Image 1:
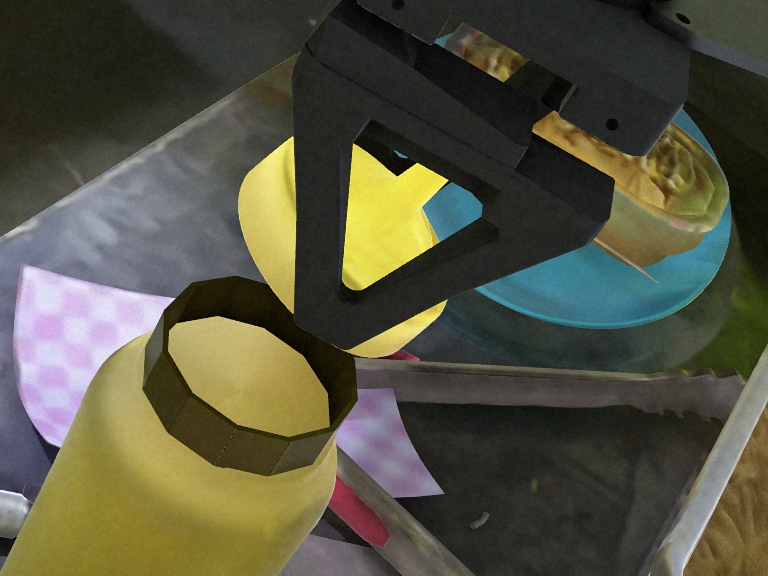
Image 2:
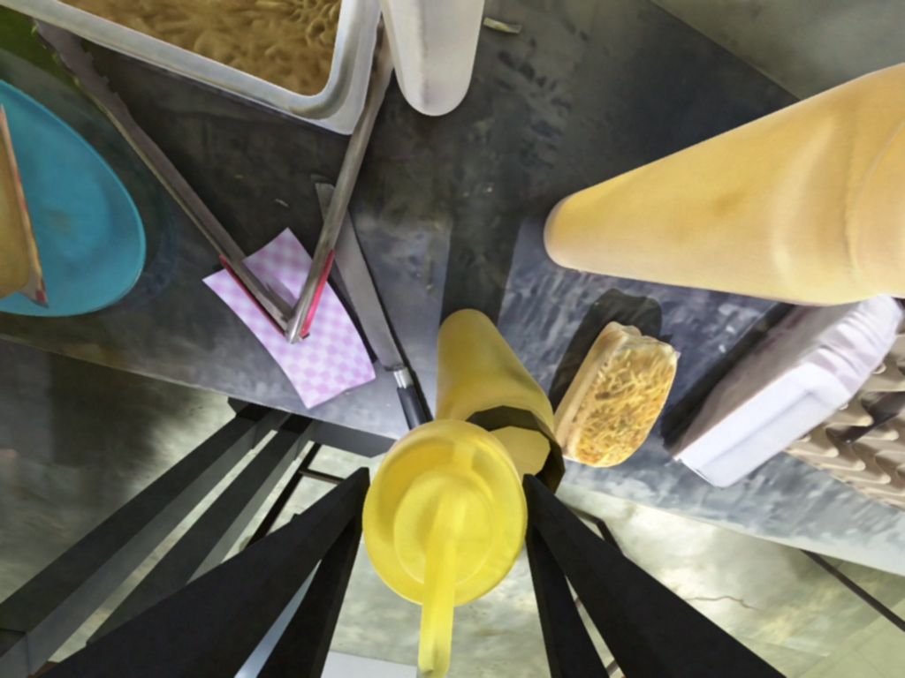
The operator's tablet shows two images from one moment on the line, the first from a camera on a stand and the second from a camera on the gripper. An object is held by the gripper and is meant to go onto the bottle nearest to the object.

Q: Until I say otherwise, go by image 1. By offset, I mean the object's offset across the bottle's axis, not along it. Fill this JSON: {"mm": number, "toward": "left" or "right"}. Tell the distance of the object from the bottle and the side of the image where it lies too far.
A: {"mm": 1, "toward": "right"}

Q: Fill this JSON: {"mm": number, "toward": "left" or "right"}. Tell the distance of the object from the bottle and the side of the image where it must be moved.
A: {"mm": 1, "toward": "left"}

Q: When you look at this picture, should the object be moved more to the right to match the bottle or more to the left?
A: left

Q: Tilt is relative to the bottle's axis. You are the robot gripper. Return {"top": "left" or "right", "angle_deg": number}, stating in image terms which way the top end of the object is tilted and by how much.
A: {"top": "right", "angle_deg": 17.1}

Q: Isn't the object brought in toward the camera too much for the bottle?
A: No
